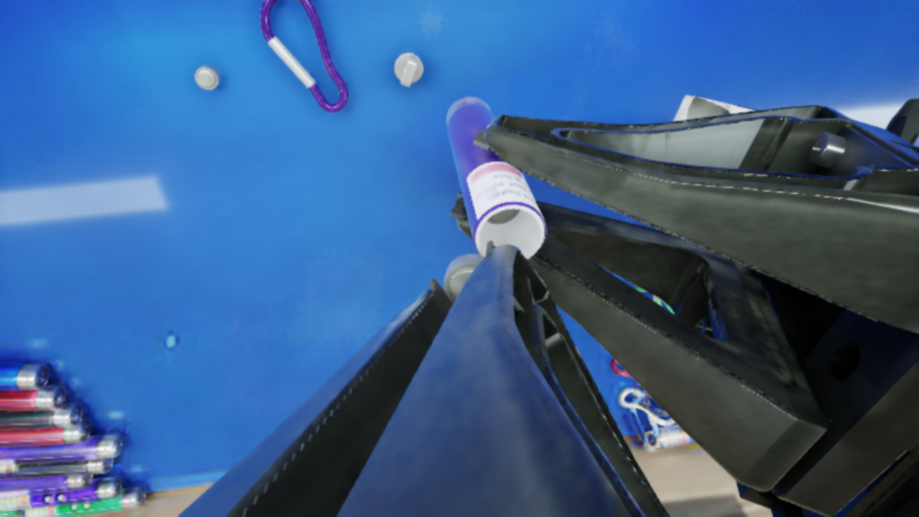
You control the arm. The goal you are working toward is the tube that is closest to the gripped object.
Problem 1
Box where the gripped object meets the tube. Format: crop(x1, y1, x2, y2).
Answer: crop(340, 120, 610, 390)
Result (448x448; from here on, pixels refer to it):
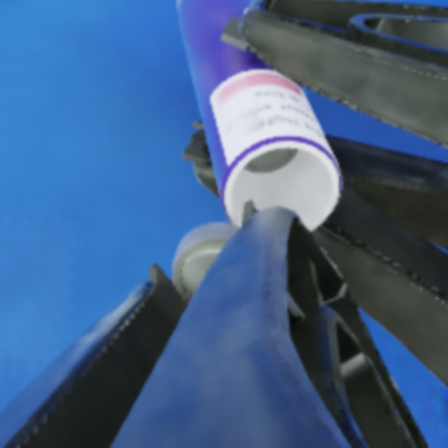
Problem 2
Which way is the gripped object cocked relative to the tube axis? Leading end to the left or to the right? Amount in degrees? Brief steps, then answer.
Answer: Leading end at [221, 262]
10 mm back along its center line: [210, 320]
If it were straight, that would be at [236, 328]
The difference has a component of 21.7 px to the left
At about 11.81 px/mm, that's 21.7 / 11.81 = 1.8 mm
Its back end leans asin(1.8 / 10) = 10° that way, so its leading end points to the right
Answer: 10° right
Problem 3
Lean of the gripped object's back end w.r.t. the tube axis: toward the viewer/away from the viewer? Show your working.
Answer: Leading end at [221, 262]
10 mm back along its center line: [210, 320]
If it were straight, that would be at [236, 328]
The difference has a component of 13.6 px toward the viewer
At about 9.23 px/mm, that's 13.6 / 9.23 = 1.5 mm
Its back end leans asin(1.5 / 10) = 9° that way, so its leading end points away from the viewer
Answer: toward
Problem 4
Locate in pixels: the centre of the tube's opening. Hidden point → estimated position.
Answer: [281, 192]
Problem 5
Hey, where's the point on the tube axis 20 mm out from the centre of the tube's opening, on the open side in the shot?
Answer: [325, 308]
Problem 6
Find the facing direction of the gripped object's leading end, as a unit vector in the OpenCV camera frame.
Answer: [0.11, -0.46, 0.88]
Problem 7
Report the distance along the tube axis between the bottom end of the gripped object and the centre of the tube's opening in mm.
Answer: 10.9 mm
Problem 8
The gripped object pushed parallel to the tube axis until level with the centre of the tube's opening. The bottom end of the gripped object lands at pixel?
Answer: [207, 203]
